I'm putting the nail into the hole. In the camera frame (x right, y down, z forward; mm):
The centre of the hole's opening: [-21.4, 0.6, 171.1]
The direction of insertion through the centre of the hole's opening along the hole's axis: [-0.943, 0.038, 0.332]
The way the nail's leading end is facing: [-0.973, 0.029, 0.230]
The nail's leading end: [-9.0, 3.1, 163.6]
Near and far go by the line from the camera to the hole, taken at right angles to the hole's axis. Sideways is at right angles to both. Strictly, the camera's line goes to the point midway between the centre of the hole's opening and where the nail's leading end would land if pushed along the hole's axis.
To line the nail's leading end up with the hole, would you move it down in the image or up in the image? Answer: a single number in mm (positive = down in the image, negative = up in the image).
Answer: -3

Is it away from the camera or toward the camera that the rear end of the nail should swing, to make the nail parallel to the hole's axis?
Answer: Toward

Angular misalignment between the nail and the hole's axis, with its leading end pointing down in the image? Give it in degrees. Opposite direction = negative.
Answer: -1

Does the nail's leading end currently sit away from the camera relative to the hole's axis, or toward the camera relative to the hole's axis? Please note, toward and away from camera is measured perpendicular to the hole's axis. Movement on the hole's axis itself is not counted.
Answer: Toward
